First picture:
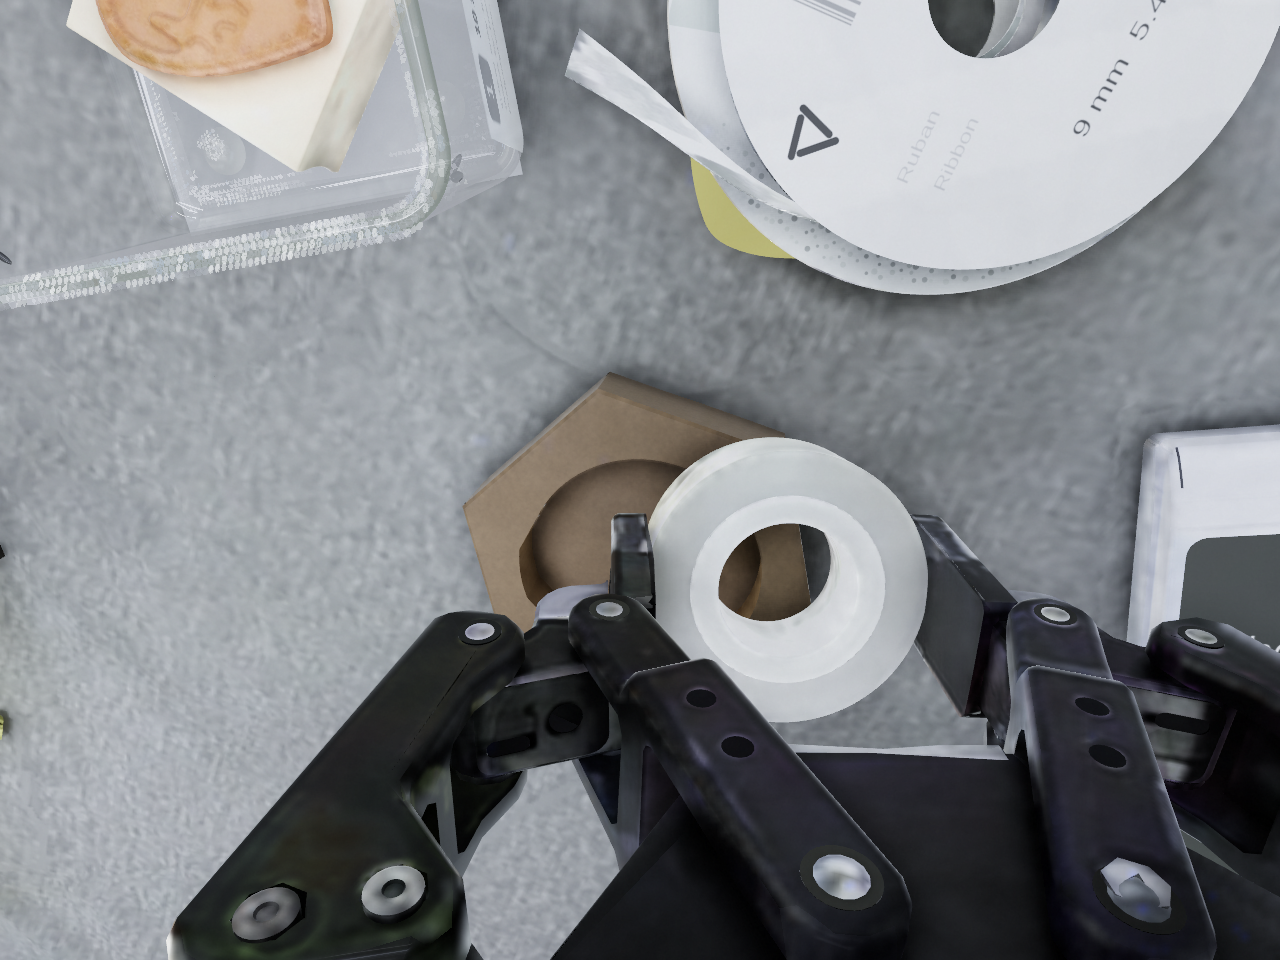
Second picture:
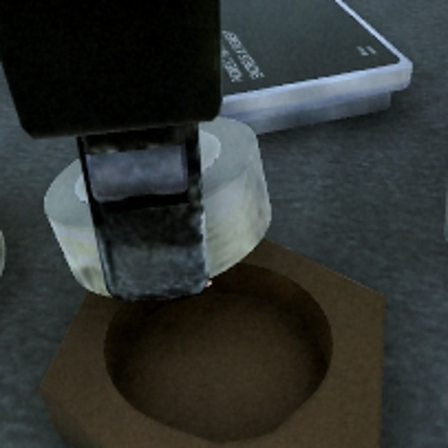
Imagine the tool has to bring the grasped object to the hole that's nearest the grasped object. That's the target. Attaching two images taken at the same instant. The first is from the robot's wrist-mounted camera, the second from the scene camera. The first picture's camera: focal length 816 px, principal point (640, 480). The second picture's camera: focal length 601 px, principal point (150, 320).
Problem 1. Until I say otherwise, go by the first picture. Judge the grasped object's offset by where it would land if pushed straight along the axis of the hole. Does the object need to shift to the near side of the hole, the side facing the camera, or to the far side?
far
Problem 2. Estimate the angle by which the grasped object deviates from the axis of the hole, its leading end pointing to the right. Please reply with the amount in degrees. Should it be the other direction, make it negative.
-8
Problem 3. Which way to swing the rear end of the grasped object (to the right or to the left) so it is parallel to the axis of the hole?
Left
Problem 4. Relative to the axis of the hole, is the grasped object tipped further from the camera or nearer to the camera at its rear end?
Nearer
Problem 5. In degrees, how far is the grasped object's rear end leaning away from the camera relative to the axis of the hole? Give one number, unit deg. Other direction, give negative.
-11
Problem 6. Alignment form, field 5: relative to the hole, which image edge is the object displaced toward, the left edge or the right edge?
Right edge
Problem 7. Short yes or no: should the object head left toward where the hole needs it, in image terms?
Yes
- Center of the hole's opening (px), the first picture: (638, 569)
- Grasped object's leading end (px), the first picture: (763, 562)
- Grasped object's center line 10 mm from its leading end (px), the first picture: (772, 576)
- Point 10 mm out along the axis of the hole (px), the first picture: (632, 590)
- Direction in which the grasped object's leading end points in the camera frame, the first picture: [-0.03, -0.18, 0.98]
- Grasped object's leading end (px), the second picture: (168, 236)
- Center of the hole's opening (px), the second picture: (216, 340)
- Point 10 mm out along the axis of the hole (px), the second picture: (214, 310)
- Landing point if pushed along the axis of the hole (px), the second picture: (172, 266)
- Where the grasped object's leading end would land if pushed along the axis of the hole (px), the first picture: (762, 541)
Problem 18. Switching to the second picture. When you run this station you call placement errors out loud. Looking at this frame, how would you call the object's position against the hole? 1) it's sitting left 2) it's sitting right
1
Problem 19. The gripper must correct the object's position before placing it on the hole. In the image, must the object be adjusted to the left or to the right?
To the right
